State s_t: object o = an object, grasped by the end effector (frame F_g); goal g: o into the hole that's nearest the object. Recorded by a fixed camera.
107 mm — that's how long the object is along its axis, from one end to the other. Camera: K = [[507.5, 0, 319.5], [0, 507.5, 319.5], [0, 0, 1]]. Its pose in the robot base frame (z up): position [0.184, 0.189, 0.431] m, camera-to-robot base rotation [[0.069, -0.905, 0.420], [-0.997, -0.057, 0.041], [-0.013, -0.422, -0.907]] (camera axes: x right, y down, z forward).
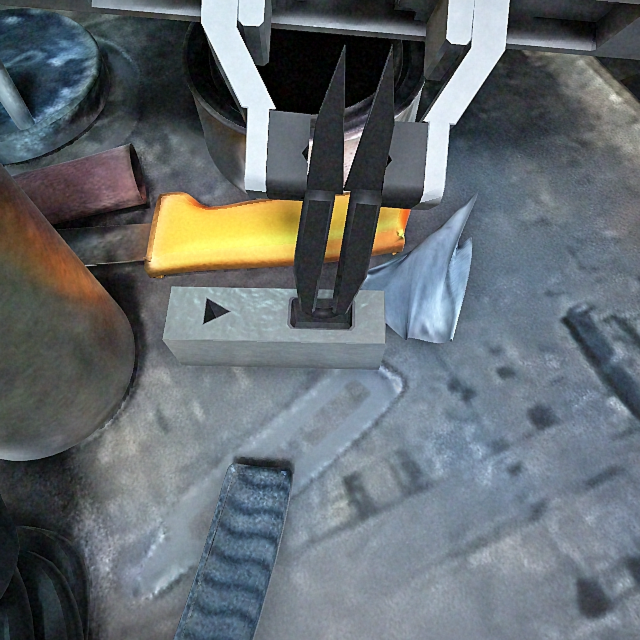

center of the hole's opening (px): (321, 313)
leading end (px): (321, 315)
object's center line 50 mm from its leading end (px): (335, 236)
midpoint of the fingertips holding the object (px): (341, 206)
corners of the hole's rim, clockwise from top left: (291, 298), (352, 299), (352, 329), (289, 327)
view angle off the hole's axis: 26°
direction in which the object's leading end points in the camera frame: [-0.07, 0.42, 0.90]
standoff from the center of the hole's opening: 2.9 mm
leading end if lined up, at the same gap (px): (321, 310)
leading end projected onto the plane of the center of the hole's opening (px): (321, 319)
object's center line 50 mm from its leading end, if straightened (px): (320, 236)

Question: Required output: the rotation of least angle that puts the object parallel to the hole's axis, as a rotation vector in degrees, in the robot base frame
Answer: [-5, -1, 0]

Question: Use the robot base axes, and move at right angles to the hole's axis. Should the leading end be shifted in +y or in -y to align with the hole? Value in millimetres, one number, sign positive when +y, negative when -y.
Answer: 0.3

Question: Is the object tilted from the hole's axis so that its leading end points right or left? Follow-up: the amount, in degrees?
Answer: left, 5°

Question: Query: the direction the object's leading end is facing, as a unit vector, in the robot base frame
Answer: [-0.01, 0.08, -1.00]

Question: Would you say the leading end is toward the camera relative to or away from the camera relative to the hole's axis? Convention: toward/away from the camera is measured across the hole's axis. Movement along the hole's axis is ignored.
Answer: toward

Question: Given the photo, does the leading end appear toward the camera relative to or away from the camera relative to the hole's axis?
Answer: toward

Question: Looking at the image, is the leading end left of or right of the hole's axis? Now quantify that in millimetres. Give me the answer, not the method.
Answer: right, 0.1 mm
